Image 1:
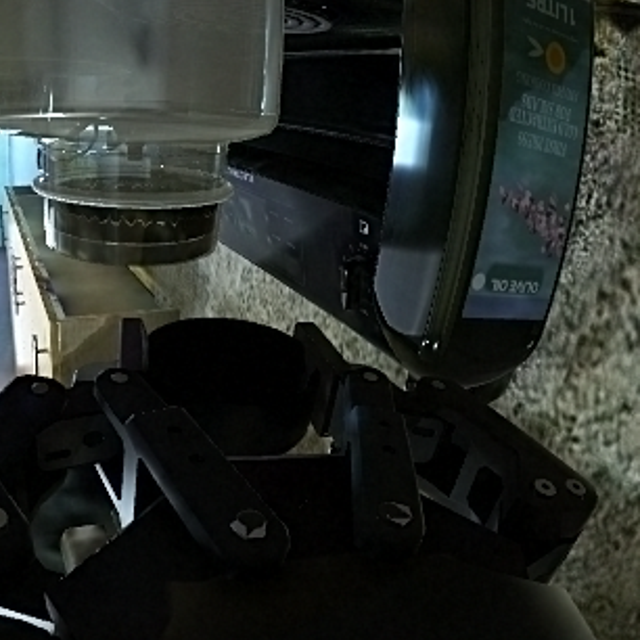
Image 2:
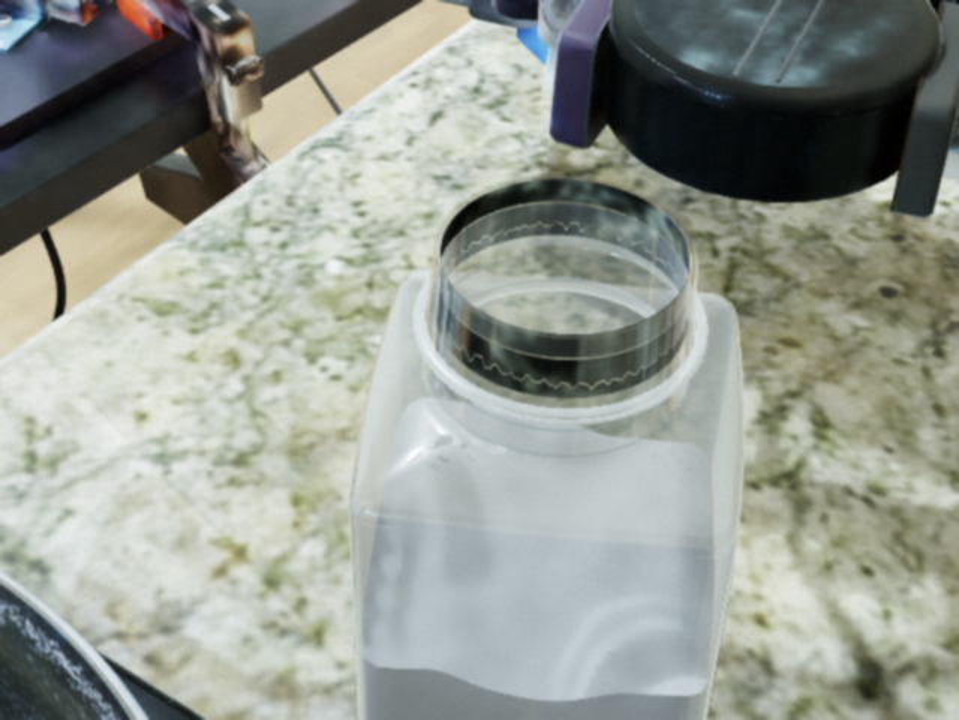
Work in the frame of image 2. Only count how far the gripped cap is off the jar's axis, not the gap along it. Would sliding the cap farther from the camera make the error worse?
Yes
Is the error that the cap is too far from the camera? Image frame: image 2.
Yes
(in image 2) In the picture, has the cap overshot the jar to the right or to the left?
It has overshot to the right.
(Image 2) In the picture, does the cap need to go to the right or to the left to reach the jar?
It needs to go to the left.
